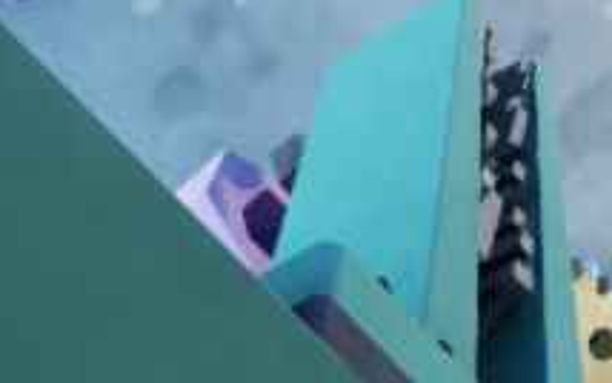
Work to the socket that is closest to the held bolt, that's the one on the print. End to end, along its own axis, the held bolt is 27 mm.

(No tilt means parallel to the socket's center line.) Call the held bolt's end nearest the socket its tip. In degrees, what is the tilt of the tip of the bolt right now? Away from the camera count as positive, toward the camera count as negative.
-3°
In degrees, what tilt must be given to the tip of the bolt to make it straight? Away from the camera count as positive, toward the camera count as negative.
+3°
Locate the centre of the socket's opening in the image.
x=278, y=231
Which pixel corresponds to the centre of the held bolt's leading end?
x=294, y=183
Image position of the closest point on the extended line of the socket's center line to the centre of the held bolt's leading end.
x=304, y=209
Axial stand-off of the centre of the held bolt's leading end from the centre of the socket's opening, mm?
5 mm
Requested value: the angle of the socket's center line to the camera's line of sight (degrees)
65
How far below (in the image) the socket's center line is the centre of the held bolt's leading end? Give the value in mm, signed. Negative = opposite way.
-4
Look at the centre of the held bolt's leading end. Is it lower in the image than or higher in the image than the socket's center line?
higher
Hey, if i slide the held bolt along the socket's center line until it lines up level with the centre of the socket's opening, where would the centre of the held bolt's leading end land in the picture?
x=270, y=205
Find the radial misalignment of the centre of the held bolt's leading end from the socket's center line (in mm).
5
